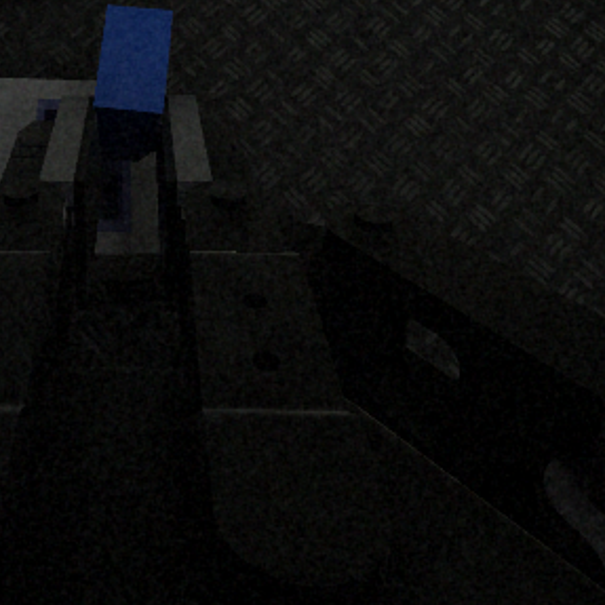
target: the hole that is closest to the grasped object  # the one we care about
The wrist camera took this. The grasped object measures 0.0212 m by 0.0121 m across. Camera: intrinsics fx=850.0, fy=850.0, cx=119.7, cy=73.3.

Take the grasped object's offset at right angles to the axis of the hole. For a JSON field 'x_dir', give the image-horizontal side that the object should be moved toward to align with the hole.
left
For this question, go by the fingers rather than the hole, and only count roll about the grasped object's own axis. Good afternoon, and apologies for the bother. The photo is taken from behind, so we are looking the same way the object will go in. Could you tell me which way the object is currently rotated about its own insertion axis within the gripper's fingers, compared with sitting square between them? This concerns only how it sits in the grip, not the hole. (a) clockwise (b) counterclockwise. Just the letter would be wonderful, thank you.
a
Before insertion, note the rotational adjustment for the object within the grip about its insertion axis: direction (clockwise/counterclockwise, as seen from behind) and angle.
Counterclockwise, 6°
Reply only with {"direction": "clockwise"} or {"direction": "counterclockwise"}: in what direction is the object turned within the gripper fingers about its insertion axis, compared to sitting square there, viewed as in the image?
{"direction": "clockwise"}
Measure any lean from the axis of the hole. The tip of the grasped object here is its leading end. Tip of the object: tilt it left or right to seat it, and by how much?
Left by 5°
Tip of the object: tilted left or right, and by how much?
Right by 5°
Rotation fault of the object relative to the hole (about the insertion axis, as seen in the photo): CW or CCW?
CW
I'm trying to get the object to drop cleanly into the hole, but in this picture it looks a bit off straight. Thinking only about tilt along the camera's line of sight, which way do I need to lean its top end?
Away from the camera
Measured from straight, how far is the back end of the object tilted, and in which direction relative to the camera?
4°, toward the camera
